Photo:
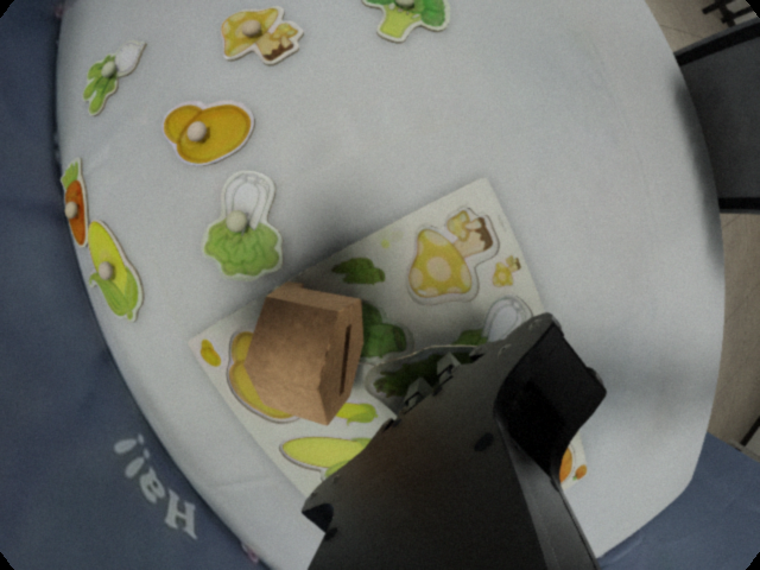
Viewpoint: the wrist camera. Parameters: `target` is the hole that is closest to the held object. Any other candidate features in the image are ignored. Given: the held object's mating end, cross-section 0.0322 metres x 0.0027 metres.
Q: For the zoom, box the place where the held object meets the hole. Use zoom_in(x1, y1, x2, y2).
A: zoom_in(290, 280, 470, 460)
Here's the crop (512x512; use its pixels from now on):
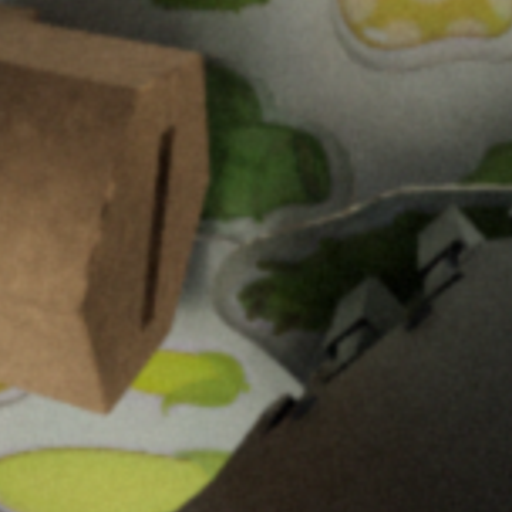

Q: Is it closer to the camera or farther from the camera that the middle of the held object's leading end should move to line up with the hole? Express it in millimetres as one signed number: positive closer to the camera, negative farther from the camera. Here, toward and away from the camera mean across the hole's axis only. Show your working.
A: Leading end at (212, 283), hole at (157, 231)
Gap along the axis ≈ 11.7 mm
Pushed straight in, it lands at (146, 267)
Its miss has a component of 1.5 px closer to the camera
Scale that way ≈ 1.6 px/mm
Offset = 1.5 / 1.6 = 0.9 mm
Answer: -0.9

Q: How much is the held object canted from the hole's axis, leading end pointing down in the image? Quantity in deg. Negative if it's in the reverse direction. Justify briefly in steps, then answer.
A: Leading end at (212, 283)
20 mm back along its center line: (331, 307)
If it were straight, that would be at (330, 309)
The difference has a component of 2.6 px up in the image
At about 6.11 px/mm, that's 2.6 / 6.11 = 0.4 mm
Its tail end leans asin(0.4 / 20) = 1° that way, so its leading end points down in the image
Answer: 1

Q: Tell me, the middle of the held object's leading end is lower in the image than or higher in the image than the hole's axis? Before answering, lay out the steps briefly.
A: Leading end at (212, 283), hole at (157, 231)
Gap along the axis ≈ 11.7 mm
Pushed straight in, it lands at (146, 267)
Its miss has a component of 37.5 px down in the image
Scale that way ≈ 5.86 px/mm
Offset = 37.5 / 5.86 = 6.4 mm
Answer: lower

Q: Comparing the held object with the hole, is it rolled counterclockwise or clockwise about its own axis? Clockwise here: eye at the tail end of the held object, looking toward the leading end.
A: clockwise

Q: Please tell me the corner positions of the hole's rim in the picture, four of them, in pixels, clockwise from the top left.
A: (161, 134), (175, 123), (154, 317), (140, 334)

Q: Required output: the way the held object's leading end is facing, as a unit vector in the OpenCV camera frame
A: [-0.97, -0.14, 0.21]

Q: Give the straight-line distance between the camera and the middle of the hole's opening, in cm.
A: 15.6 cm

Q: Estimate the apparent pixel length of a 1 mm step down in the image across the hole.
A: 5.8

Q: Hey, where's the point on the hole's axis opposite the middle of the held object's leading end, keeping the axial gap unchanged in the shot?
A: (222, 246)
